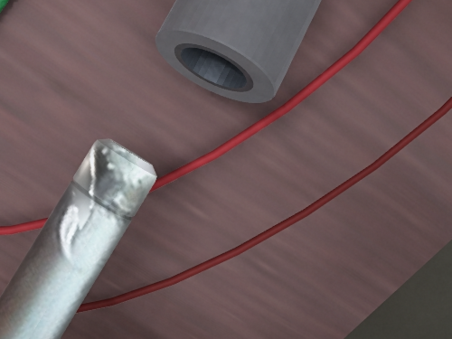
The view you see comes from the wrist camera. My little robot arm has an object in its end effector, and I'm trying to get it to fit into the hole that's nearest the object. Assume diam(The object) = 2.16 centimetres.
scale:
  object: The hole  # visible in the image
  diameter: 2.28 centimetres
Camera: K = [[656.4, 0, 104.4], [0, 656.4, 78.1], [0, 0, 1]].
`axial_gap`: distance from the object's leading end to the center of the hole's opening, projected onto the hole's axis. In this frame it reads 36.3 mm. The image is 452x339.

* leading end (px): (130, 151)
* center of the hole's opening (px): (213, 68)
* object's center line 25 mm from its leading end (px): (87, 223)
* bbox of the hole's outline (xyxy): [180, 47, 246, 88]
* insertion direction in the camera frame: [0.48, -0.83, 0.28]
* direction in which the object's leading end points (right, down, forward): [0.52, -0.85, 0.03]
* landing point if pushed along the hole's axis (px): (184, 52)
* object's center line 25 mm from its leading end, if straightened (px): (90, 226)
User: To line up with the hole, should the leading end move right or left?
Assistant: right
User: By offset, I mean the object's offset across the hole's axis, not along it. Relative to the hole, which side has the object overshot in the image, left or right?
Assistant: Left
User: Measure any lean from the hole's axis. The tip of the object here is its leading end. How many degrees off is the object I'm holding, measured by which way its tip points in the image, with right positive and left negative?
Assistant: 3°
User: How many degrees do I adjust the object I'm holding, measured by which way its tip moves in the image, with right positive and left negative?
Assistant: -3°
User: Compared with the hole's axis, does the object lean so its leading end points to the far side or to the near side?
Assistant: near side
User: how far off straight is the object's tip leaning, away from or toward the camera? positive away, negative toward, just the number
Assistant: -14°
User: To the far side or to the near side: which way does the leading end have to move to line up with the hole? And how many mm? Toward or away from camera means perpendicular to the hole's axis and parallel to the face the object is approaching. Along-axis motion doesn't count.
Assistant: 1 mm to the far side
